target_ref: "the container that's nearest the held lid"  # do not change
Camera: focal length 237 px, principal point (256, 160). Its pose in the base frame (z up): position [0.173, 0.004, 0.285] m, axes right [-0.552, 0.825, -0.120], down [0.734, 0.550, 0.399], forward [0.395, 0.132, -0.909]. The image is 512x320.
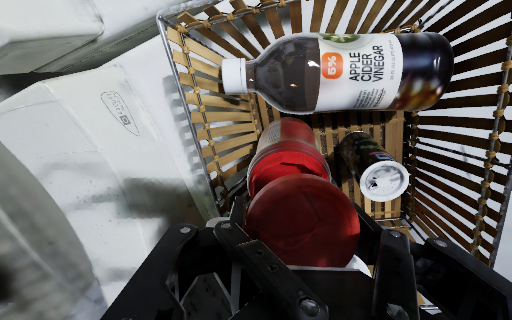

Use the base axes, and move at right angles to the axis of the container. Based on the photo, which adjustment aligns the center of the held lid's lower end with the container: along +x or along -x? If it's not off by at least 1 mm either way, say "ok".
+x
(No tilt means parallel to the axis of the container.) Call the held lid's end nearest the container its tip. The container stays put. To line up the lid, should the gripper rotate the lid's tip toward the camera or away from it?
Rotate the tip 13° toward the camera.
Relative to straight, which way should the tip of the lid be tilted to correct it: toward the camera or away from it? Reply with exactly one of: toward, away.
toward
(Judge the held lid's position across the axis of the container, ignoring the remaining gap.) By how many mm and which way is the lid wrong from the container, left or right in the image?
6.5 mm right
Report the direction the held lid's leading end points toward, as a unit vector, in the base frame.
[0.26, 0.04, -0.96]
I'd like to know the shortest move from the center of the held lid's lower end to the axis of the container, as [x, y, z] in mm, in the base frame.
[5.4, -4.0, 0.0]
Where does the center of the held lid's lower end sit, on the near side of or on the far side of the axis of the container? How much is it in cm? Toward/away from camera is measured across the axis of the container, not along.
0.17 cm to the near side
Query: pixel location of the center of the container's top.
(288, 195)
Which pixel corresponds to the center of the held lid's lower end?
(299, 225)
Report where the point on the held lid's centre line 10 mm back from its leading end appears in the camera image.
(302, 233)
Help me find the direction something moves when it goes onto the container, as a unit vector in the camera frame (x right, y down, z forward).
[0.12, -0.40, 0.91]
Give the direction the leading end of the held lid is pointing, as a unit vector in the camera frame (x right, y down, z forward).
[0.01, -0.17, 0.99]
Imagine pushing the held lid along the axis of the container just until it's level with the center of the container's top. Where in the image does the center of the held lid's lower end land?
(296, 193)
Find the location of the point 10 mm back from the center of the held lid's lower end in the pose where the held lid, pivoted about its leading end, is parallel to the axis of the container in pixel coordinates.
(299, 236)
